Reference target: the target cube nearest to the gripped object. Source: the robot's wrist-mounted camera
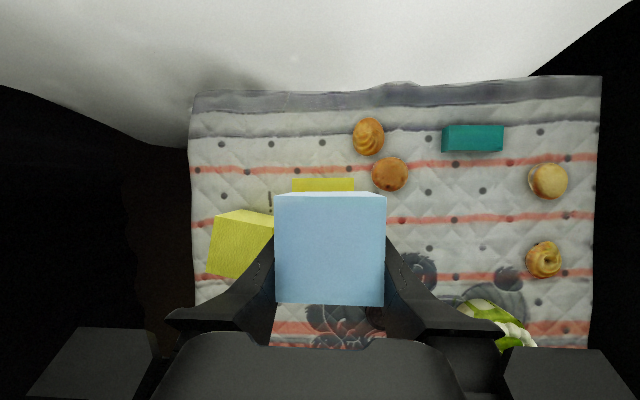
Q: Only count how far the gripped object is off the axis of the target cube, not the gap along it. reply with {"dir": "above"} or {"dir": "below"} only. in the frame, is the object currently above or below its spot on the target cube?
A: {"dir": "below"}
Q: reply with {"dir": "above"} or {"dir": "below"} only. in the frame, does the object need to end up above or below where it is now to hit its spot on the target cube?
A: {"dir": "above"}
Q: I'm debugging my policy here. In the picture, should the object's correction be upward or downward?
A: Upward
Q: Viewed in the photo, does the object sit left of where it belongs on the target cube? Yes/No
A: No
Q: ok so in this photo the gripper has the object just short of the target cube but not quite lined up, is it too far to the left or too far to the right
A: too far to the right
